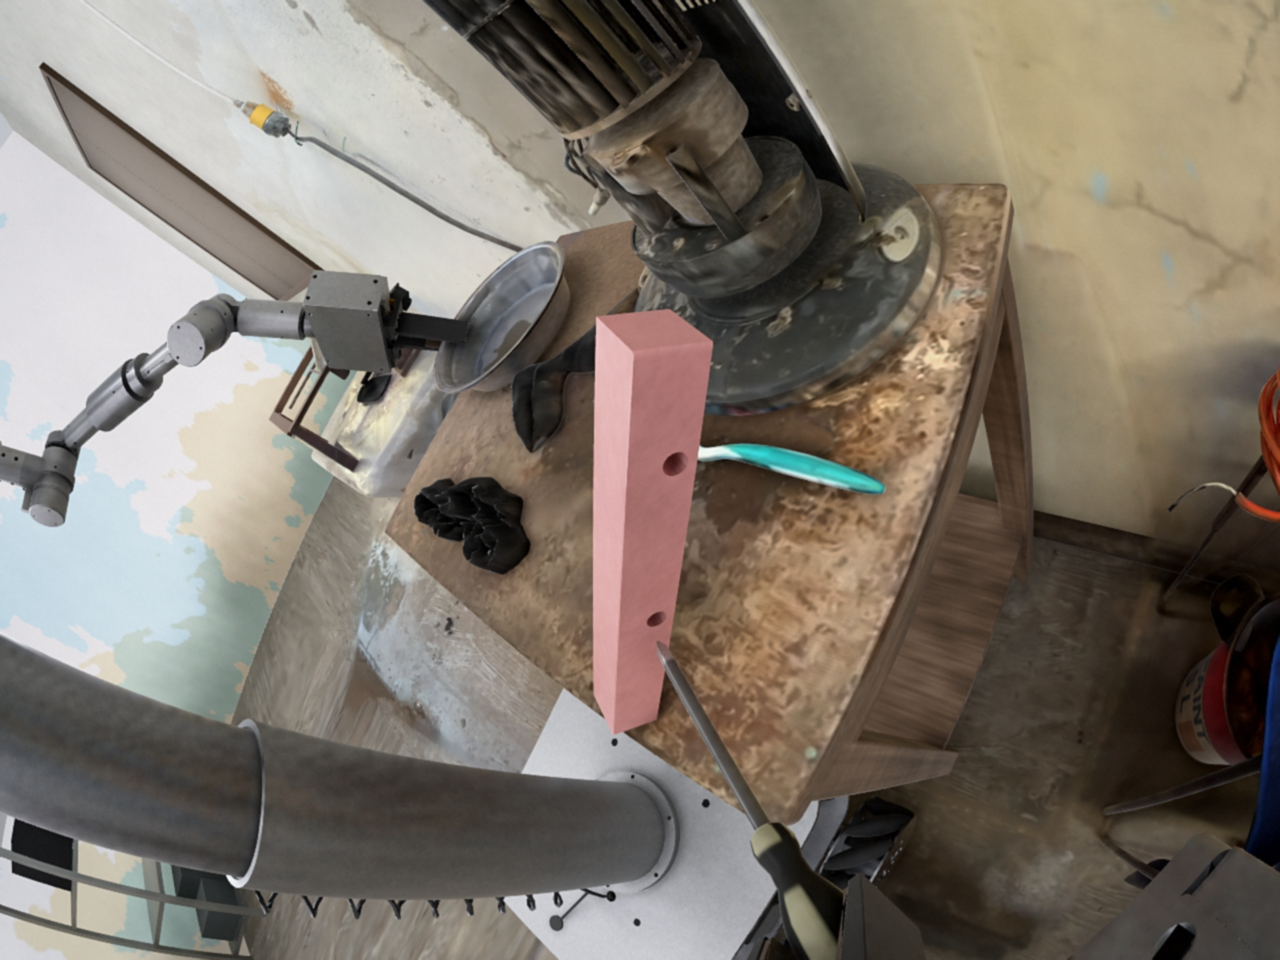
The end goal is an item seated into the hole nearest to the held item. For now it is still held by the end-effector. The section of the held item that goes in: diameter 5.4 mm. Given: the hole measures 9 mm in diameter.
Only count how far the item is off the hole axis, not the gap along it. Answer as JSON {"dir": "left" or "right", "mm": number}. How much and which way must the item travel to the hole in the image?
{"dir": "right", "mm": 4.3}
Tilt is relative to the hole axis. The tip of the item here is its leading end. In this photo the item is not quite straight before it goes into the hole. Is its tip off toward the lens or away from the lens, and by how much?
Away from the lens, 13°
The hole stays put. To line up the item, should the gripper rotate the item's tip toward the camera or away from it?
Rotate the tip 13° toward the camera.
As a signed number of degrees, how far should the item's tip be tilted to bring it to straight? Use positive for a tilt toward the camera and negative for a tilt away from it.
+13°
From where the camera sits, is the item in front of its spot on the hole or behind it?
behind
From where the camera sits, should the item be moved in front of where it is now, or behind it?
in front
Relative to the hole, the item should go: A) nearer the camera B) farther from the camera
A
